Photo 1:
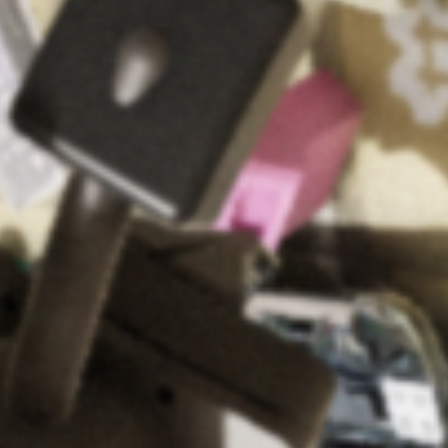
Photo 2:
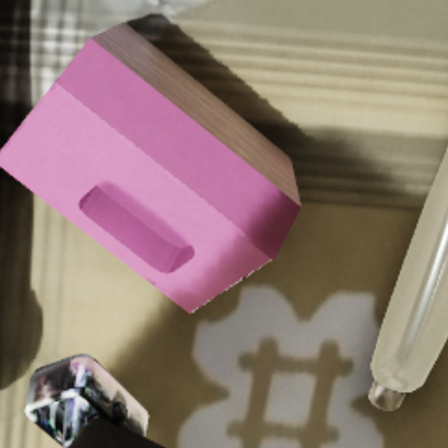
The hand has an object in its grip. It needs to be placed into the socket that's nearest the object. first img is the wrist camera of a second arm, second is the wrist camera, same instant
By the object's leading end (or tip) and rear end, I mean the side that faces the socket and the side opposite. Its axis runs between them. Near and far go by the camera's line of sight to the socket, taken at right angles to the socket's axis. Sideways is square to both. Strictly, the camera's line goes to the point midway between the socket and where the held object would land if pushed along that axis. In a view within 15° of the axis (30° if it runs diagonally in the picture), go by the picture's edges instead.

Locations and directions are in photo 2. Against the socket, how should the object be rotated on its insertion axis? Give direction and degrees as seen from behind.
Anticlockwise 27°

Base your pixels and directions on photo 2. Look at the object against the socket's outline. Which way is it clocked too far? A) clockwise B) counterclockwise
A

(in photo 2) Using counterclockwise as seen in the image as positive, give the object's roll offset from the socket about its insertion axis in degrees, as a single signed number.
-27

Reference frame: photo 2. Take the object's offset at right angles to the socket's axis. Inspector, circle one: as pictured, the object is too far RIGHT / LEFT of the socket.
Right

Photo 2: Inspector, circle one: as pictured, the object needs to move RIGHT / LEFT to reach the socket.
Left

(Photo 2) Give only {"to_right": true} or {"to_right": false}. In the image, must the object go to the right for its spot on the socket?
{"to_right": false}

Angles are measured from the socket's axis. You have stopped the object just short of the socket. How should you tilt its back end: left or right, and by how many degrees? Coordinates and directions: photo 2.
Left, 23°

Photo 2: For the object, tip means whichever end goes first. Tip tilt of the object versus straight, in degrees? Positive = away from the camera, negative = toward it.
+15°
